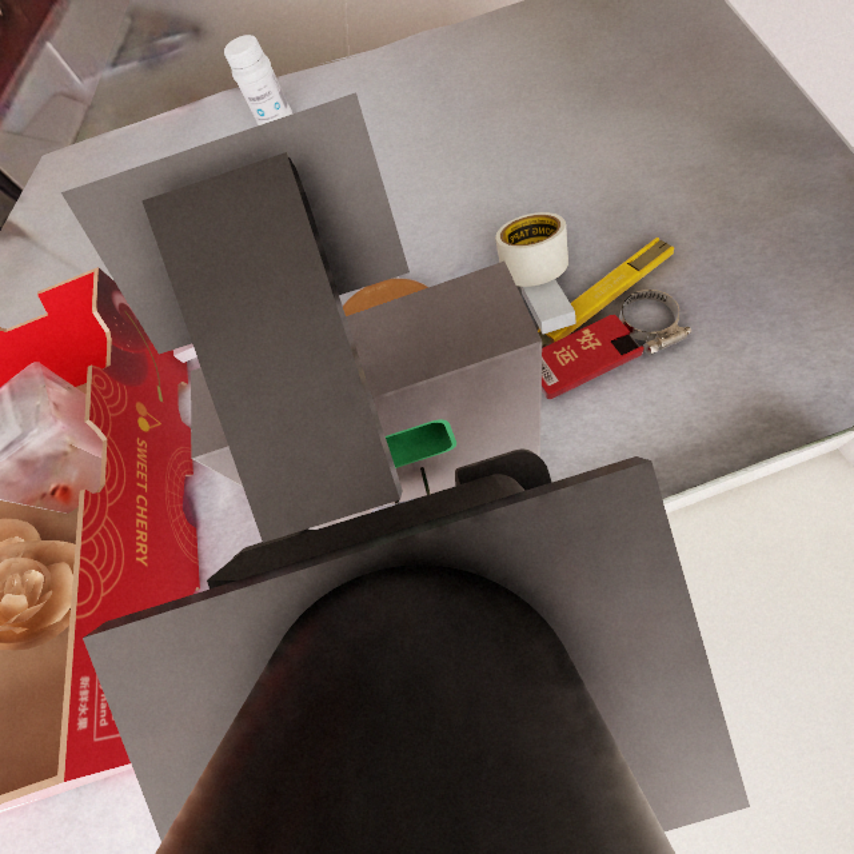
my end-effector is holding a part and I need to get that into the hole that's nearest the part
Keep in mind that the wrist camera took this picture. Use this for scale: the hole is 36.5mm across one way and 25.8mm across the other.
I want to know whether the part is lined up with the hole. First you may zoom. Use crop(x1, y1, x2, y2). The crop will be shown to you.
crop(350, 340, 560, 550)
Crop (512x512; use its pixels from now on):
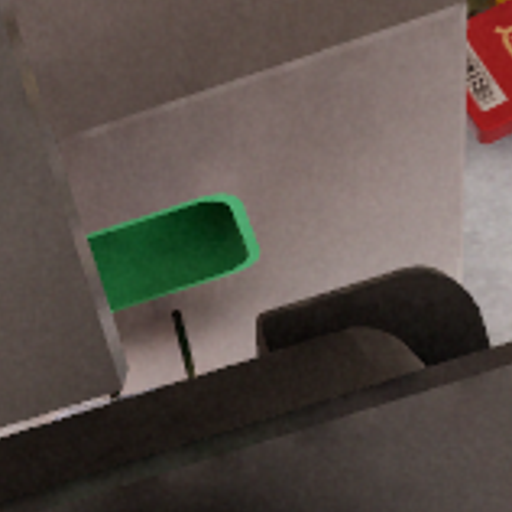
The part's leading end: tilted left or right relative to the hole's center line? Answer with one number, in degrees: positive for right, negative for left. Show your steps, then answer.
Leading end at [139, 325]
10 mm back along its center line: [152, 380]
If it were straight, that would be at [153, 380]
The difference has a component of 0.7 px left
At about 6.05 px/mm, that's 0.7 / 6.05 = 0.1 mm
Its back end leans asin(0.1 / 10) = 1° that way, so its leading end points right
=> 1
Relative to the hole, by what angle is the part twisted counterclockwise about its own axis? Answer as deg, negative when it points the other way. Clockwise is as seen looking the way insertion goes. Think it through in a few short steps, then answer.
Across its leading end, its midline runs from [98, 336] to [181, 315]
Matched to the hole, that would run from [99, 338] to [180, 313]
So it's rolled about 8° clockwise
=> -8
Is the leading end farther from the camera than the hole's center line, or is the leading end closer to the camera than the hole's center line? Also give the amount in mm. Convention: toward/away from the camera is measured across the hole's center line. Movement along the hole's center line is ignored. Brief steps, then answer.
Leading end at [139, 325], hole at [127, 267]
Gap along the axis ≈ 0.7 mm
Pushed straight in, it lands at [138, 322]
Its miss has a component of 55.2 px farther from the camera
Scale that way ≈ 2.57 px/mm
Offset = 55.2 / 2.57 = 21.5 mm
=> Farther, 21.5 mm
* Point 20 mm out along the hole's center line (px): [157, 389]
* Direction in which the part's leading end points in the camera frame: [-0.23, -0.85, 0.47]
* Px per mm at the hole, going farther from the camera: 2.9
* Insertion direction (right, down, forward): [-0.24, -0.85, 0.47]
